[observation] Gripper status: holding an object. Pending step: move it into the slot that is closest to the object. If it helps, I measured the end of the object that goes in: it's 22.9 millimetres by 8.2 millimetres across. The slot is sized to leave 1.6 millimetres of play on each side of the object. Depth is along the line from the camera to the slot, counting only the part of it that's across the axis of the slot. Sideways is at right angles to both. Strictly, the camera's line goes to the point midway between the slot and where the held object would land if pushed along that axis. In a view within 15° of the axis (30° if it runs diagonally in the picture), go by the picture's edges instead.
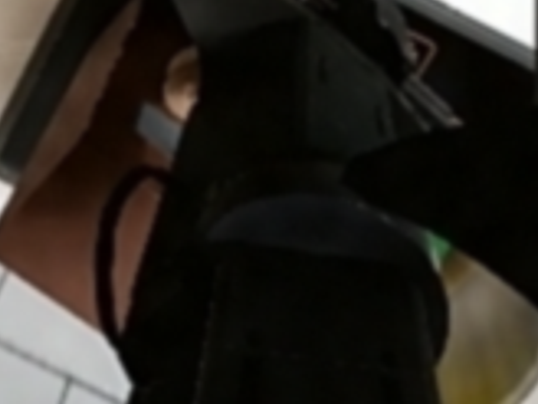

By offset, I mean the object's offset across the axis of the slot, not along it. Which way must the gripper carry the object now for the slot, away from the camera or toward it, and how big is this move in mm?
Toward the camera, 8.9 mm.

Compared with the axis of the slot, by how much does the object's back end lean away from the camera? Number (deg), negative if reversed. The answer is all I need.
+5

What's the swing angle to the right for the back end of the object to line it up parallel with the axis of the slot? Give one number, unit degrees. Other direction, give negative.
0

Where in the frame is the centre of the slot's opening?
(170, 137)

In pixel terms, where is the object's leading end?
(175, 105)

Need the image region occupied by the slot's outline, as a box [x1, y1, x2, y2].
[135, 101, 202, 175]

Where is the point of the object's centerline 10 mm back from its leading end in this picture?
(194, 86)

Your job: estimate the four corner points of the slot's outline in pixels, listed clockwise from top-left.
(145, 101), (202, 145), (197, 175), (135, 129)

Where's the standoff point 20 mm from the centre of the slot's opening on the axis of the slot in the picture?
(207, 97)

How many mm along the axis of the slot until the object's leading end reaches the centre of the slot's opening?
1.8 mm

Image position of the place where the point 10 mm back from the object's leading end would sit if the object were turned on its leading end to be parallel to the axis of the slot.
(193, 87)

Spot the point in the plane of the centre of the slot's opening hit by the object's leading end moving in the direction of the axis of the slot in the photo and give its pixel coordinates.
(172, 109)
